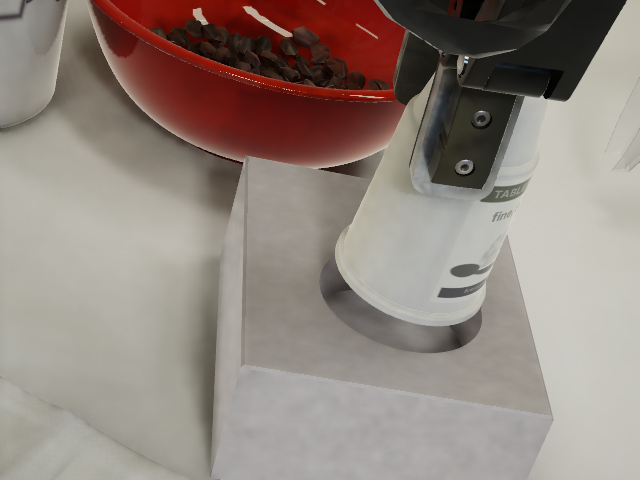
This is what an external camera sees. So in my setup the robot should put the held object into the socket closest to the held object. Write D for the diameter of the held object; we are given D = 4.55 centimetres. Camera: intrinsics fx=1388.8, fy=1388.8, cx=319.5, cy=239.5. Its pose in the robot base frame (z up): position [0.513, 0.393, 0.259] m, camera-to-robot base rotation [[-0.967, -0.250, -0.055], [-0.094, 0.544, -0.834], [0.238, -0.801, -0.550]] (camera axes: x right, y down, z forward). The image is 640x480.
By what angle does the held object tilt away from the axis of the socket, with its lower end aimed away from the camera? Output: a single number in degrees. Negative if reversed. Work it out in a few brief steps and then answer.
Lower end at (409, 273)
20 mm back along its center line: (432, 220)
If it were straight, that would be at (428, 217)
The difference has a component of 1.2 px toward the camera
At about 1.84 px/mm, that's 1.2 / 1.84 = 0.7 mm
Its back end leans asin(0.7 / 20) = 2° that way, so its lower end points away from the camera
Final answer: 2
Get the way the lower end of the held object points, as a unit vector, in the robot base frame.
[0.06, -0.04, -1.00]
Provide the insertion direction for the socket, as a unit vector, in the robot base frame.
[0.00, 0.00, -1.00]
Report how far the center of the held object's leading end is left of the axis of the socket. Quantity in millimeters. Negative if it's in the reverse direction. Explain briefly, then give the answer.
Lower end at (409, 273), socket at (401, 297)
Gap along the axis ≈ 9.4 mm
Pushed straight in, it lands at (400, 298)
Its miss has a component of 0.4 px left
Scale that way ≈ 3.41 px/mm
Offset = 0.4 / 3.41 = 0.1 mm
Final answer: 0.1
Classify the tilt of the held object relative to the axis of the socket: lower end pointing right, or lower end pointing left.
left
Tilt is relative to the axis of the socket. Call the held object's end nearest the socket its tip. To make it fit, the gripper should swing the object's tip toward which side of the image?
Right
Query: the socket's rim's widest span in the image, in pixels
169 px
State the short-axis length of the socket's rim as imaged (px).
95 px
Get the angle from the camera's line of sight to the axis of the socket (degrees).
55 degrees
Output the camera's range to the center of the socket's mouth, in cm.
40.9 cm
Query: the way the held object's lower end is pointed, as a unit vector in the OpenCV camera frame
[-0.29, 0.76, 0.58]
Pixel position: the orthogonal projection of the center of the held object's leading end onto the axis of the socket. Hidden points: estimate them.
(409, 272)
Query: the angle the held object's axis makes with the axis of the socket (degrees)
4 degrees
